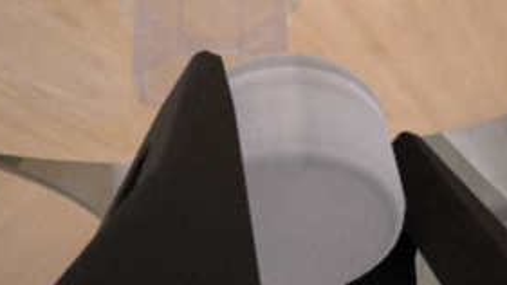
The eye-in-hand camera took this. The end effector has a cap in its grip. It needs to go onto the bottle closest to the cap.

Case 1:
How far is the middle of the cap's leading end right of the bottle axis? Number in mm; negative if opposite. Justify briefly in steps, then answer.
Leading end at x=283, y=124, bottle at x=213, y=85
Gap along the axis ≈ 8.2 mm
Pushed straight on, it lands at x=280, y=79
Its miss has a component of 67.0 px right
Scale that way ≈ 6.0 px/mm
Offset = 67.0 / 6.0 = 11.2 mm
Answer: +11.2
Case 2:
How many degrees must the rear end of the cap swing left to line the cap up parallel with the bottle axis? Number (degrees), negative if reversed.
-2
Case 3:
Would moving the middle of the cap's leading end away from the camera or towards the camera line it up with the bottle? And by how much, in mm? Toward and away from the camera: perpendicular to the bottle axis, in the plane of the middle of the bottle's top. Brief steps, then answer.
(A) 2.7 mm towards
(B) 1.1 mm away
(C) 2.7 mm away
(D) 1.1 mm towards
Leading end at x=283, y=124, bottle at x=213, y=85
Gap along the axis ≈ 8.2 mm
Pushed straight on, it lands at x=280, y=79
Its miss has a component of 3.2 px towards the camera
Scale that way ≈ 2.79 px/mm
Offset = 3.2 / 2.79 = 1.1 mm
Answer: B
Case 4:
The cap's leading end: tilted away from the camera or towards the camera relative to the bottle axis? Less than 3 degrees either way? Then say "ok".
Away
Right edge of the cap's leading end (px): x=379, y=120
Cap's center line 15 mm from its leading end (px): x=287, y=196
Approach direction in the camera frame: [-0.09, -0.84, 0.53]
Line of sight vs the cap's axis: 44 degrees
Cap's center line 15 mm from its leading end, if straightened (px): x=289, y=216
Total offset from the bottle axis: 11.2 mm
